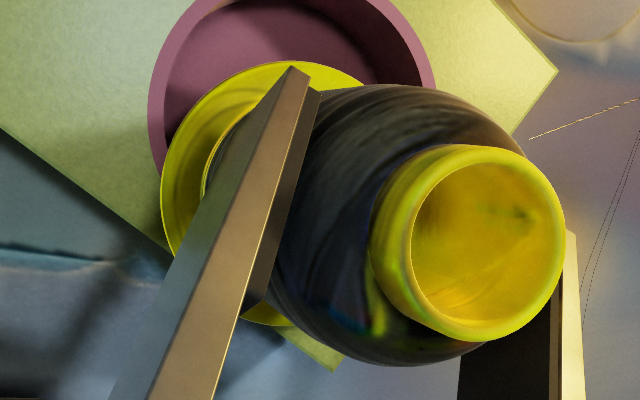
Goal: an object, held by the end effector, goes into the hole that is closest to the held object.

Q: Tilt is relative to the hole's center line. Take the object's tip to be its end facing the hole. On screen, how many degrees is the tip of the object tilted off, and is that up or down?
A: 2°, down
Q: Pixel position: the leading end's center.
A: (295, 195)
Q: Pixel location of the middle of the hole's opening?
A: (302, 118)
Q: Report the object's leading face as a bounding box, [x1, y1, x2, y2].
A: [160, 61, 414, 324]
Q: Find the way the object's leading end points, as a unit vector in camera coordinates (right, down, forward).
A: [-0.32, -0.08, 0.95]
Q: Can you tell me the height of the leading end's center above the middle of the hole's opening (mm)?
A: 1.3 mm
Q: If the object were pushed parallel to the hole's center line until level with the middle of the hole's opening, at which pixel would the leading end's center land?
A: (293, 194)
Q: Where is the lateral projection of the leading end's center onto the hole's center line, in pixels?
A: (304, 118)
